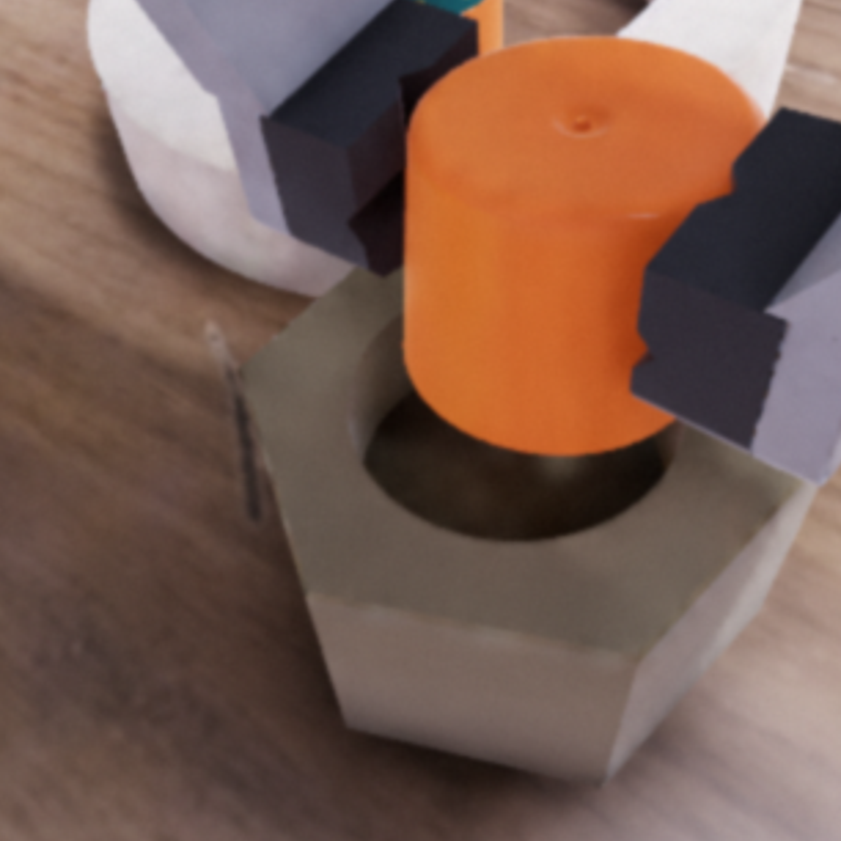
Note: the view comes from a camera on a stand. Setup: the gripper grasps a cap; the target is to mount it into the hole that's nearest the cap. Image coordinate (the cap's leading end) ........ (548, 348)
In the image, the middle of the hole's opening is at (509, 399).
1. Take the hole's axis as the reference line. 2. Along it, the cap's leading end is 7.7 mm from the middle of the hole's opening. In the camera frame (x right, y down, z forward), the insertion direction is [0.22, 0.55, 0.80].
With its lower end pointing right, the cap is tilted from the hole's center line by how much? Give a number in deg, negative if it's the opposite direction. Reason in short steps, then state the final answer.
Lower end at (548, 348)
20 mm back along its center line: (575, 165)
If it were straight, that would be at (560, 188)
The difference has a component of 14.9 px right
At about 13.42 px/mm, that's 14.9 / 13.42 = 1.1 mm
Its back end leans asin(1.1 / 20) = 3° that way, so its lower end points left
=> -3
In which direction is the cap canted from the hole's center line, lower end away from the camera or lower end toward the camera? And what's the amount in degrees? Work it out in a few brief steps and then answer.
Lower end at (548, 348)
20 mm back along its center line: (575, 165)
If it were straight, that would be at (560, 188)
The difference has a component of 25.0 px away from the camera
At about 8.91 px/mm, that's 25.0 / 8.91 = 2.8 mm
Its back end leans asin(2.8 / 20) = 8° that way, so its lower end points toward the camera
=> Toward, 8 deg
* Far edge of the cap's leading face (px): (550, 257)
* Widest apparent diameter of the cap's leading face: 300 px
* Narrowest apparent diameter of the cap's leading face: 197 px
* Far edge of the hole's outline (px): (517, 277)
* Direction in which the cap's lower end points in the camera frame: [0.14, 0.66, 0.74]
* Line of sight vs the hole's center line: 36 deg
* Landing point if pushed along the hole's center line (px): (544, 396)
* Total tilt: 9 deg
